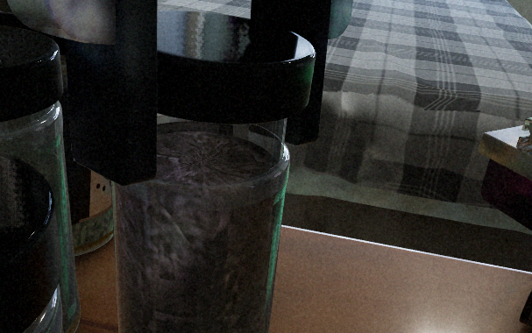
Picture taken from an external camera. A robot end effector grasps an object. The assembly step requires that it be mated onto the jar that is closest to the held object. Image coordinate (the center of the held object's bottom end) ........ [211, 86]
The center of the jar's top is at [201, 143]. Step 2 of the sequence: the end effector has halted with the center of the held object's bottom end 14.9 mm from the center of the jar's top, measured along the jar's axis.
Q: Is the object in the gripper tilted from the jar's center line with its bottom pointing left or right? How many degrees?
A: 2° left
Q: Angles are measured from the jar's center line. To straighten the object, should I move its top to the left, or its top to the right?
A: Top to the left
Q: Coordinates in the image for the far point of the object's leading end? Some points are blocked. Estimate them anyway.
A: [212, 58]
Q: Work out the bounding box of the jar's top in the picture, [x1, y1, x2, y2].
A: [108, 111, 289, 186]
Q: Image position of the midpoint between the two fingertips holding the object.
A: [207, 157]
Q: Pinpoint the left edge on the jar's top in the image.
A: [108, 139]
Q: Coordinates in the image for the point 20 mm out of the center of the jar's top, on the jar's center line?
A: [204, 63]
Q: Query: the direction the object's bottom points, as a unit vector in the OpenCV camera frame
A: [-0.15, 0.87, 0.47]
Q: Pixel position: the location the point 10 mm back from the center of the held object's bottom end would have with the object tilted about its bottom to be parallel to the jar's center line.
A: [213, 43]
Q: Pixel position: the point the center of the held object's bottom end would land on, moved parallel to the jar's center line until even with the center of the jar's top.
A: [209, 145]
